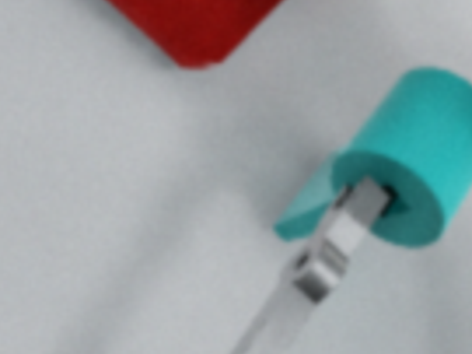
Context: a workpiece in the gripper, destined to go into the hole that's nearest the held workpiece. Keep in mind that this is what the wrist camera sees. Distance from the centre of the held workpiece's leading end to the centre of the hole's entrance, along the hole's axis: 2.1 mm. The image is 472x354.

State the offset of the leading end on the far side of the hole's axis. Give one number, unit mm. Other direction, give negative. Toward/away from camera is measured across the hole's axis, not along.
-2
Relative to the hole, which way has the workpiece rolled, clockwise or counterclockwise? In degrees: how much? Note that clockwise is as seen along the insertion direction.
Can't tell exactly from this view: probably between 19° clockwise and 15° counterclockwise. I'd look again from closer, or from another side.
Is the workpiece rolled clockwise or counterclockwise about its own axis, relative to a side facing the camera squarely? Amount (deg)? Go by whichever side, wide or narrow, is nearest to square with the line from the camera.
Hard to tell from this view: somewhere between 24° clockwise and 9° counterclockwise. I'd look again from closer, or from another side.
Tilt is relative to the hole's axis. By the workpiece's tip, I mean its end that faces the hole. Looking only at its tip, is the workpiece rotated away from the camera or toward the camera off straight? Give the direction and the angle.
Toward the camera, 6°
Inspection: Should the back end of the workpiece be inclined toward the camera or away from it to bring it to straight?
The back end should be inclined 6° toward the camera.
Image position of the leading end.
(367, 190)
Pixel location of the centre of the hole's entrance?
(385, 201)
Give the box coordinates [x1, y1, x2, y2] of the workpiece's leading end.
[345, 174, 391, 205]
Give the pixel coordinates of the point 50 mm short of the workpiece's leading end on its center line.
(282, 316)
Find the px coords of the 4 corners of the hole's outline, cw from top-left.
(360, 193), (389, 183), (411, 210), (382, 218)
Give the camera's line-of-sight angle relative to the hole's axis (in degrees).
53°
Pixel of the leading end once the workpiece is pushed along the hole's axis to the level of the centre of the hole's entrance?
(371, 185)
